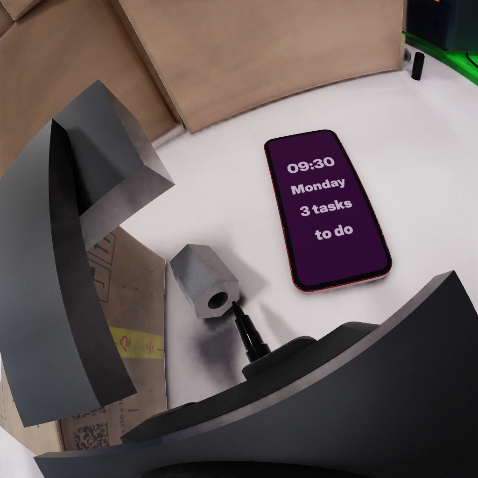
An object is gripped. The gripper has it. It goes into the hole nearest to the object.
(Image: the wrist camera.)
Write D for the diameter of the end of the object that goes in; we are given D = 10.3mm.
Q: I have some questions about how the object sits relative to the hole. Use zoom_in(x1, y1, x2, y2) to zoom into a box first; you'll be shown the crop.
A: zoom_in(190, 250, 290, 350)
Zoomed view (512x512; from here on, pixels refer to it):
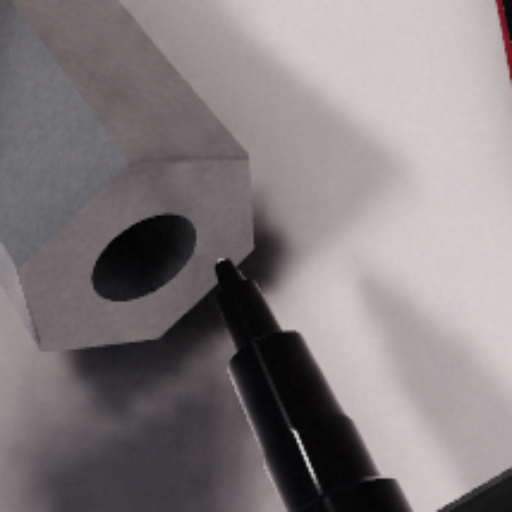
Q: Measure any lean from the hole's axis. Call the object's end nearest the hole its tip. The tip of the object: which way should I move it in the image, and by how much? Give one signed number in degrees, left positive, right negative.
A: 11°
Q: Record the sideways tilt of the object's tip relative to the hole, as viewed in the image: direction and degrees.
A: Right, 11°
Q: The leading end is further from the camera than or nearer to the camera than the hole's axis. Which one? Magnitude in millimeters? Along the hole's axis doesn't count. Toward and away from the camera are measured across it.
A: 5.6 mm further
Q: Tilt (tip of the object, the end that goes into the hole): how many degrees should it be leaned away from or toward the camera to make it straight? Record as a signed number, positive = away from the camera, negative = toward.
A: 2°
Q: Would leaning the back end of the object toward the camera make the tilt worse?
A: No
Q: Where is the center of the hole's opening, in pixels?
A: (144, 258)
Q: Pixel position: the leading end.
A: (220, 258)
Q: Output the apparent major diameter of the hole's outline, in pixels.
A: 118
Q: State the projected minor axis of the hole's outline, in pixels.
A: 68
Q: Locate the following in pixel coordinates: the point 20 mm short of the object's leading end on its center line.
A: (282, 388)
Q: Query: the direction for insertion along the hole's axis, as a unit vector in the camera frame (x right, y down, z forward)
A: [-0.53, -0.51, 0.68]
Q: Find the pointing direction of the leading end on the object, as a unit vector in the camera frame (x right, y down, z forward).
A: [-0.38, -0.63, 0.68]
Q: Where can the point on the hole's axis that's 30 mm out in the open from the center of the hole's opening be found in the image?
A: (276, 436)
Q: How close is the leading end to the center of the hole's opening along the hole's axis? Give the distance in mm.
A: 2.9 mm
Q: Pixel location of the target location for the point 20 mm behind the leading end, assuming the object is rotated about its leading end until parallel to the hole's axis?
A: (308, 369)
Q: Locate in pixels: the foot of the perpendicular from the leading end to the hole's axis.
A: (156, 274)
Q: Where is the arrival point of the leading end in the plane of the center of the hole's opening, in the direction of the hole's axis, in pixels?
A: (208, 243)
